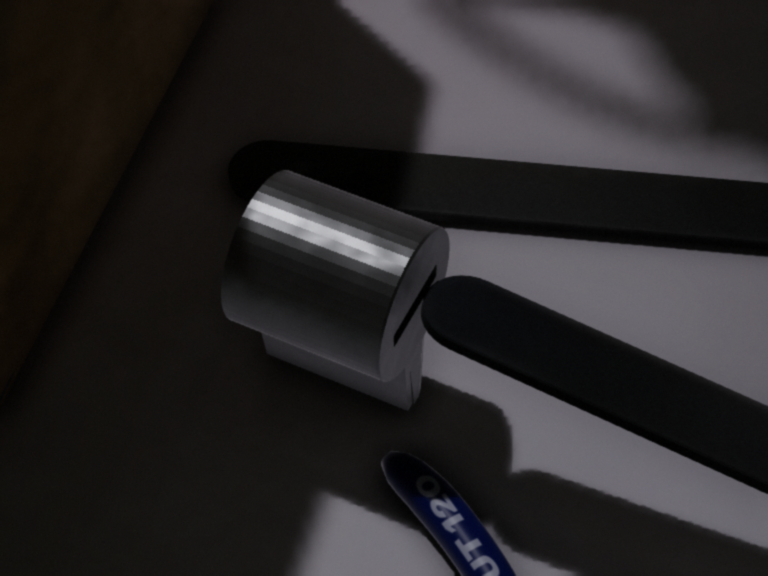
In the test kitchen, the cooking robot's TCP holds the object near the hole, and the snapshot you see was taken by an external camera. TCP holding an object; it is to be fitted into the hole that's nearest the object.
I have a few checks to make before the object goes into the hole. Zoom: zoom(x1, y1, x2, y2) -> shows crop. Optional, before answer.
zoom(240, 40, 710, 510)
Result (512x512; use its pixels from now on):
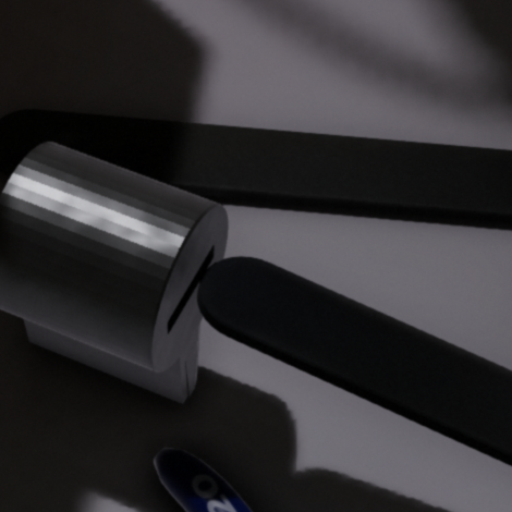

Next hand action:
Swing the object's tail end 3° up in the image and 7° closer to the camera, pivoting on its leading end. Roll it 10° counterclockwise, as seen from its tail end. Shift the object 3 mm down in the image and 8 mm farther from the camera. Then slide it straight in.

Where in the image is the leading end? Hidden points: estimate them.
(202, 278)

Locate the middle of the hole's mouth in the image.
(191, 289)

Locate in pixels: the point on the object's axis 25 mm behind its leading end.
(310, 326)

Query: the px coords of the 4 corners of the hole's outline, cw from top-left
(214, 243), (214, 256), (167, 335), (167, 322)

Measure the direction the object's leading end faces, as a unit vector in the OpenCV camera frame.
[-0.90, -0.41, 0.17]

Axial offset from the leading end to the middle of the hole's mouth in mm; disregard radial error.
4 mm

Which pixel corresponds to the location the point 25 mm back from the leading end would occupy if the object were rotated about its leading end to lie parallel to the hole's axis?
(311, 319)

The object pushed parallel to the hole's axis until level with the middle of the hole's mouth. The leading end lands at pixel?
(187, 272)
